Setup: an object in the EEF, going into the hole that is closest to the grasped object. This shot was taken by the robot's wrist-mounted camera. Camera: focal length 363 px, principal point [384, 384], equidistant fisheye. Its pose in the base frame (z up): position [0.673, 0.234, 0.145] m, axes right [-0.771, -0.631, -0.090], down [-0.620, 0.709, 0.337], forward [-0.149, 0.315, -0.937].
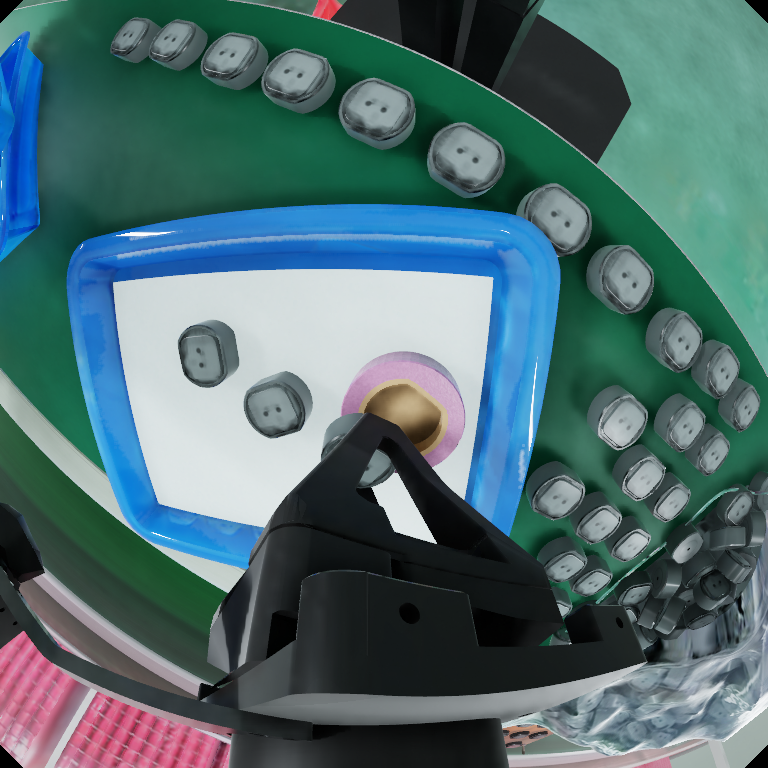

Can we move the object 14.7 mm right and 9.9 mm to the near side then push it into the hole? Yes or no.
No. Swing the object's rear end 9 degrees left and 9 degrees to the near side, pivoting on its leading end. Then make that move, and guide it straight in.

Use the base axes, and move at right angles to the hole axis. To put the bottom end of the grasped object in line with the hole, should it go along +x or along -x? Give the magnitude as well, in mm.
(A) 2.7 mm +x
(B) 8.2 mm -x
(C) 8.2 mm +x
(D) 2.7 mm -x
B

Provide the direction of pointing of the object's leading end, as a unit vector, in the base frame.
[0.21, -0.07, -0.98]

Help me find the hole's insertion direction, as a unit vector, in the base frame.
[0.00, 0.00, -1.00]
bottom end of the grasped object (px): [359, 440]
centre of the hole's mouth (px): [402, 421]
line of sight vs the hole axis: 26 degrees
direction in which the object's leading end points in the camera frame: [-0.03, -0.50, 0.86]
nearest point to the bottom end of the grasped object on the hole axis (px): [402, 426]
